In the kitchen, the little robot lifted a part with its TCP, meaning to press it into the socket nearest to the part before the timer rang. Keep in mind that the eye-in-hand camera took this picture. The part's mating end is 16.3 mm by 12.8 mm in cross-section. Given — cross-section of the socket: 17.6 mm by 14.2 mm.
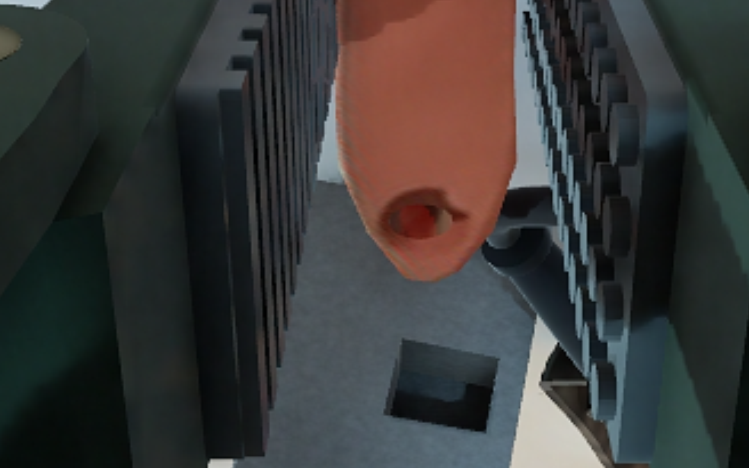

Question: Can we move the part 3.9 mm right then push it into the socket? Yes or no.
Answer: No. Swing the part's rear end 5° to the near side, pivoting on its leading end. Turn it 12° clockwise, as seen from its rear end. Then make that move, and push it straight in.

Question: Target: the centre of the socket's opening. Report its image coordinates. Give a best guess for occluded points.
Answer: (442, 385)

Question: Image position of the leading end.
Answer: (425, 241)

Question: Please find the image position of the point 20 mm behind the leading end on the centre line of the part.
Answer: (431, 155)

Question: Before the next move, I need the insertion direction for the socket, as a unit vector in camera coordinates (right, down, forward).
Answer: [-0.05, 0.48, 0.87]

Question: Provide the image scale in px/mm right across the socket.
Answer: 5.8

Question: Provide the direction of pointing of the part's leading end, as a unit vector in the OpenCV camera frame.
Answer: [-0.07, 0.56, 0.83]

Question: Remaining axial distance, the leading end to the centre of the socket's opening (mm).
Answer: 55.2 mm

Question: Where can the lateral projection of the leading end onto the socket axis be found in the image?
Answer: (455, 243)

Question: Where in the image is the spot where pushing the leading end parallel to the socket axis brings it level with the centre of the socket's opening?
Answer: (419, 384)
